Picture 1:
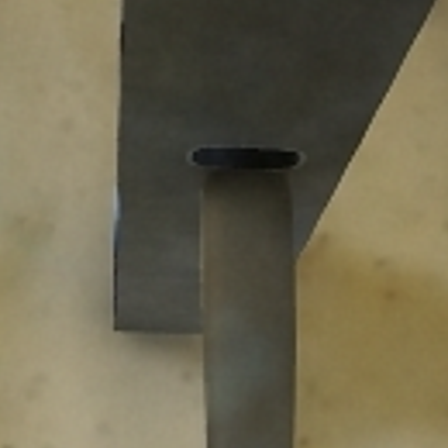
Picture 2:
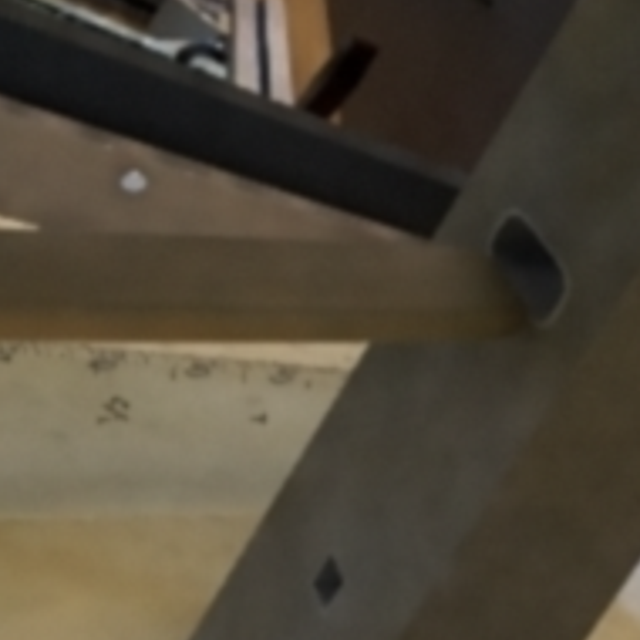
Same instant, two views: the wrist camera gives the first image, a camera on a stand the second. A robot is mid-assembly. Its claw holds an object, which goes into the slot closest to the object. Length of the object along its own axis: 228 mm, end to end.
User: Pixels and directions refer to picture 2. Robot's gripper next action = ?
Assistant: Swing the object's rear end 9° up in the image and 4° toward the camera, pivoting on its leading end. Move the object 3.7 mm up in the image and 1.6 mm toward the camera. Then push it straight in.
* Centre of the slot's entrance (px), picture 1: [246, 158]
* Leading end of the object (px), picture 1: [245, 169]
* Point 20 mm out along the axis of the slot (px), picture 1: [249, 279]
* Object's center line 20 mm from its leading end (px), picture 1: [248, 293]
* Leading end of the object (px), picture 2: [510, 293]
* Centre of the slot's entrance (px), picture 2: [526, 266]
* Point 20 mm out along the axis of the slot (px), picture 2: [382, 233]
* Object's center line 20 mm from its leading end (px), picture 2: [353, 290]
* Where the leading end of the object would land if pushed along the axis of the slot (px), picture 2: [511, 294]
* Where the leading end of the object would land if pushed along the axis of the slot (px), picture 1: [245, 168]
